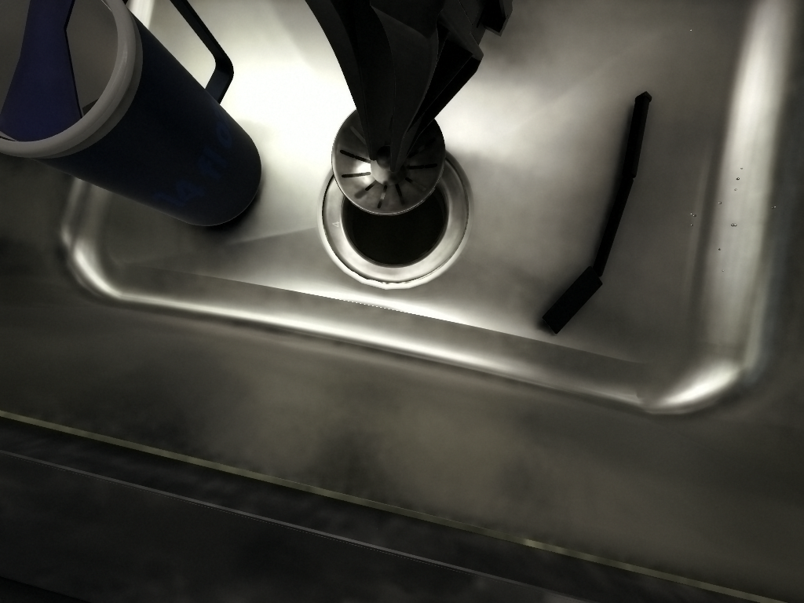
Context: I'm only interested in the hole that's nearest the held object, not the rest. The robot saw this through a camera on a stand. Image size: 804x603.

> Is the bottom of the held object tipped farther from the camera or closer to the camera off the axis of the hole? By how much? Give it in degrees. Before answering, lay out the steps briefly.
If it were straight, the held object would be seen about 28° from end-on
It's seen about 25° from end-on
Its top leans 28 - 25 = 3° closer to the camera, so its bottom points farther from the camera
Answer: Farther, 3°

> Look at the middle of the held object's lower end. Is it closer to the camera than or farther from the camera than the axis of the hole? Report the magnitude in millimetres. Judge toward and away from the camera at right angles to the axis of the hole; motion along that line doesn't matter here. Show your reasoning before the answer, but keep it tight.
Bottom at [390, 166], hole at [394, 210]
Gap along the axis ≈ 5.8 mm
Pushed straight in, it lands at [391, 170]
Its miss has a component of 39.2 px farther from the camera
Scale that way ≈ 1.24 px/mm
Offset = 39.2 / 1.24 = 31.6 mm
Answer: Farther, 31.6 mm

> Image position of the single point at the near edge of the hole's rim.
[410, 284]

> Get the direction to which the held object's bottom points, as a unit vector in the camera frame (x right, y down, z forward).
[0.10, -0.04, 0.99]

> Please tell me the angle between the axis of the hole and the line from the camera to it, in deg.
21°

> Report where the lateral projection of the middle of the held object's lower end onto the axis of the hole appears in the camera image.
[393, 207]

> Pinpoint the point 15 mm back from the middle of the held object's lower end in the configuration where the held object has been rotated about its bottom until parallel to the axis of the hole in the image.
[388, 156]

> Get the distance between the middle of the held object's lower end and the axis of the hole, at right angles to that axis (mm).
32.1 mm
